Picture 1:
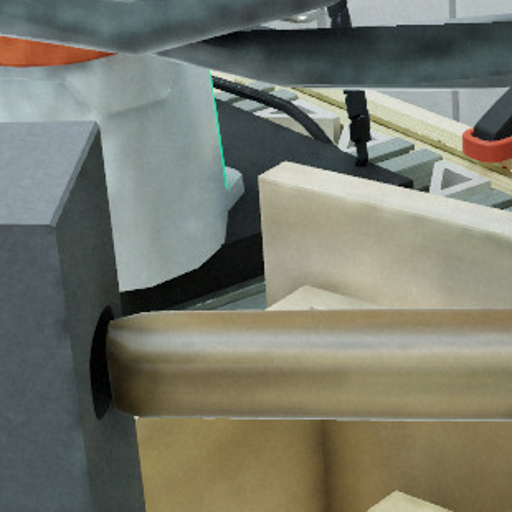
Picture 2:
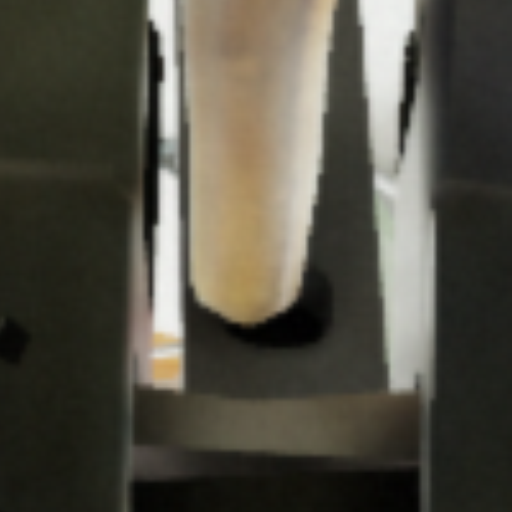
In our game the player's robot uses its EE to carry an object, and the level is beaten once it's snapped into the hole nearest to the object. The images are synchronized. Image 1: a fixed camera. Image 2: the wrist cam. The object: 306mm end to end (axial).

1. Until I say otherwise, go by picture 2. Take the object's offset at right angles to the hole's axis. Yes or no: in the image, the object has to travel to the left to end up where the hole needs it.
No

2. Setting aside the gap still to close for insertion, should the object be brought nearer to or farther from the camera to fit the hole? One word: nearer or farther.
nearer

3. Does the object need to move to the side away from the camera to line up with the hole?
No

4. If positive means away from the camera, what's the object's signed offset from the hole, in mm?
+2.6 mm
